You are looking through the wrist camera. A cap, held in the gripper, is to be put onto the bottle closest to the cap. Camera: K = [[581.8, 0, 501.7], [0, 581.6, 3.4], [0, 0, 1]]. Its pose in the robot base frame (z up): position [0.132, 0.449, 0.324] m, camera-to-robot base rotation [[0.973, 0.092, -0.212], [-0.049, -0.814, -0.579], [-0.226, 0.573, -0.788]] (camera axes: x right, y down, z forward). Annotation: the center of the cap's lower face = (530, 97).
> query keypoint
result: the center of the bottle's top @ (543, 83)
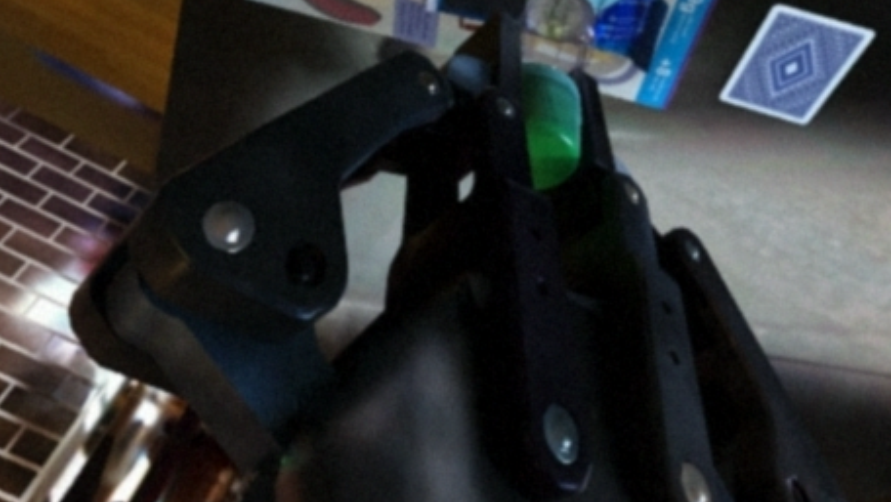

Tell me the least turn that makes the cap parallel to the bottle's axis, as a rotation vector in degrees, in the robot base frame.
[-1, -9, 0]

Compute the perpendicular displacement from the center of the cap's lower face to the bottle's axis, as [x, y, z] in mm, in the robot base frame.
[2.2, -0.3, 0.0]

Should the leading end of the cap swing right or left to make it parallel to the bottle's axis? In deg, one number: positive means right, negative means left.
+9

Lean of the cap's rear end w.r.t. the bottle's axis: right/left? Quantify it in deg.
right, 9°

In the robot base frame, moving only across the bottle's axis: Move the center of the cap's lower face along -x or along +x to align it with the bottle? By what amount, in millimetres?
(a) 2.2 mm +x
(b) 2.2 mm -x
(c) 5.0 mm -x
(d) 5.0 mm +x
a

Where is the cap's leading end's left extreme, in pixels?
(482, 90)

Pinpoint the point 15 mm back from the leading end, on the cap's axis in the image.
(528, 142)

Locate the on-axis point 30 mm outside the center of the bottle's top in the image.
(520, 172)

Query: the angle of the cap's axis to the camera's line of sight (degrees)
45°

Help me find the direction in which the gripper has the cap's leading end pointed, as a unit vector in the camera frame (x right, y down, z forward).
[0.08, -0.59, 0.80]

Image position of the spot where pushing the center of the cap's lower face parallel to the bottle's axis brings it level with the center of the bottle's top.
(534, 81)

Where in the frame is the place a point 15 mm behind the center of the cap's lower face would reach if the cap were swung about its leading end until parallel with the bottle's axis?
(519, 140)
